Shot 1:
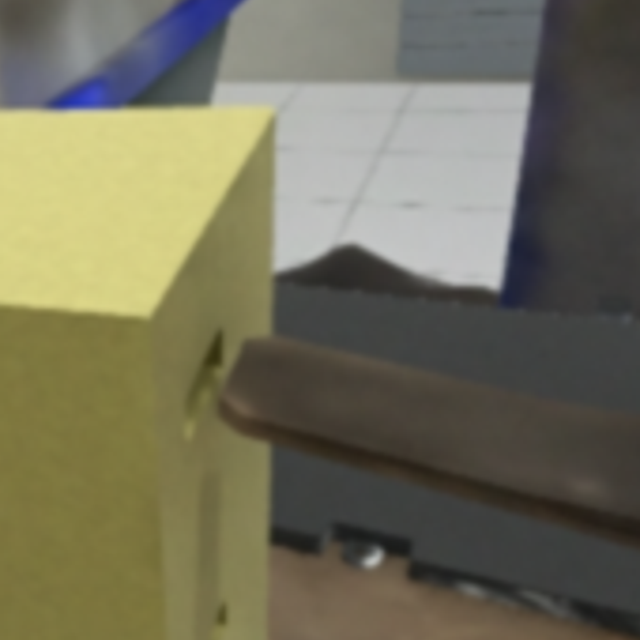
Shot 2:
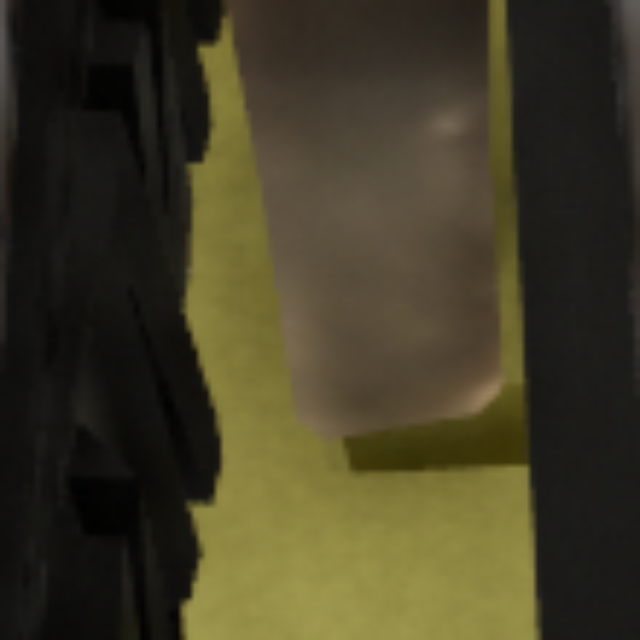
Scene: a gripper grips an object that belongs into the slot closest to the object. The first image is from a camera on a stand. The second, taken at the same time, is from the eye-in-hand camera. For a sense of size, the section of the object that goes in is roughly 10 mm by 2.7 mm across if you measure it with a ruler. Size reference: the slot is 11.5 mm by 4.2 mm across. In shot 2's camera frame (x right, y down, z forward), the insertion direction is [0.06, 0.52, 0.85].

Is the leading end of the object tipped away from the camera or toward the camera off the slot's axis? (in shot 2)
toward
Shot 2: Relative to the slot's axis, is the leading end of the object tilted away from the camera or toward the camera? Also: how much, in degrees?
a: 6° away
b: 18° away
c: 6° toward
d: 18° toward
c
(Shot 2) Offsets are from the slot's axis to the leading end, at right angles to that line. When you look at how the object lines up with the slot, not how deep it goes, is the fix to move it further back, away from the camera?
No
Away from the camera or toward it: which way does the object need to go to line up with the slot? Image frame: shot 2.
toward
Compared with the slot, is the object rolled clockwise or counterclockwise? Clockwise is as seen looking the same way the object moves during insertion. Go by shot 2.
counterclockwise
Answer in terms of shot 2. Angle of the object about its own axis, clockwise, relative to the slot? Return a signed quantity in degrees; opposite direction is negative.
-9
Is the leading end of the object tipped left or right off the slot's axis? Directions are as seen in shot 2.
left
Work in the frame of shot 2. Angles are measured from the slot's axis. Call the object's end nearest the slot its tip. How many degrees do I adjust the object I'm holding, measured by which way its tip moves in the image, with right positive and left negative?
4°
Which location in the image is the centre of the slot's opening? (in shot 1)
(205, 382)
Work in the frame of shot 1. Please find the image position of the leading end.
(230, 376)
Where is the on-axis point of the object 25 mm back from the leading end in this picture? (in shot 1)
(590, 461)
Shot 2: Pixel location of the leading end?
(398, 407)
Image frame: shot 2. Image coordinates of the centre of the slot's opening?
(446, 427)
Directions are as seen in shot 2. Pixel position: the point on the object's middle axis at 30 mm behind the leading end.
(365, 55)
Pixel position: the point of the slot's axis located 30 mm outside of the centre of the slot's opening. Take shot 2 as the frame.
(388, 158)
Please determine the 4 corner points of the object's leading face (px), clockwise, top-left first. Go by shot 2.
(301, 402), (487, 371), (495, 412), (308, 444)
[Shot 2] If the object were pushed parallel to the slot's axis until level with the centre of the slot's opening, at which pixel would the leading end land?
(401, 418)
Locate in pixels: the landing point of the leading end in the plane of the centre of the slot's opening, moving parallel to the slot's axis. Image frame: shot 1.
(211, 374)
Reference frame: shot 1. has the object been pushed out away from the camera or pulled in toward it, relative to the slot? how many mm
pushed out away from the camera, 2.1 mm
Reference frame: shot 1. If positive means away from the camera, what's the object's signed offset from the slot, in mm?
+2.1 mm
